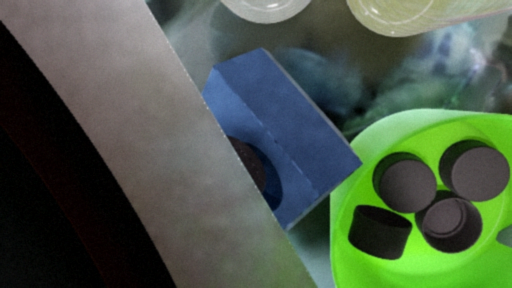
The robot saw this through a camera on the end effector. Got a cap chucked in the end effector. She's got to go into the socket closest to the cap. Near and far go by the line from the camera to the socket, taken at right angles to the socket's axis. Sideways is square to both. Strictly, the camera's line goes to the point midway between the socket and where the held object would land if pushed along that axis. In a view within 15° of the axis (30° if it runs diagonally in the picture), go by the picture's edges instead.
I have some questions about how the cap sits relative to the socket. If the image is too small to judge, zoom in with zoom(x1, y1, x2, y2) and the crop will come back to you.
zoom(150, 60, 350, 260)
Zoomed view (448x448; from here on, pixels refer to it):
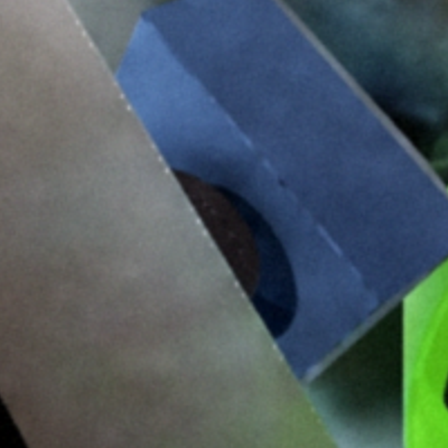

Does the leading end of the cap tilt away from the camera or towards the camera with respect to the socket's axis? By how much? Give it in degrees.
away, 9°

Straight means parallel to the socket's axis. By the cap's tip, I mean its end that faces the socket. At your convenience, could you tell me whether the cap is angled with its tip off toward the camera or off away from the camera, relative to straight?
Away

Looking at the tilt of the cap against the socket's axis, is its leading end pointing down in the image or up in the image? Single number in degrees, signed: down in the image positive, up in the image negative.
-11

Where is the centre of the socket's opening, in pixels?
[231, 263]

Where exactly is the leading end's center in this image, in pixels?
[185, 241]

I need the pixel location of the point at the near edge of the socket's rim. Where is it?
[277, 237]

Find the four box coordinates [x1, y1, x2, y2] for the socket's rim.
[172, 183, 297, 340]

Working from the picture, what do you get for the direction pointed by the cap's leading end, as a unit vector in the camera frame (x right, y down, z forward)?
[0.50, -0.50, 0.71]

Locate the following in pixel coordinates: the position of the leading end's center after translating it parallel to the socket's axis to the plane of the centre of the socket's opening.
[208, 228]
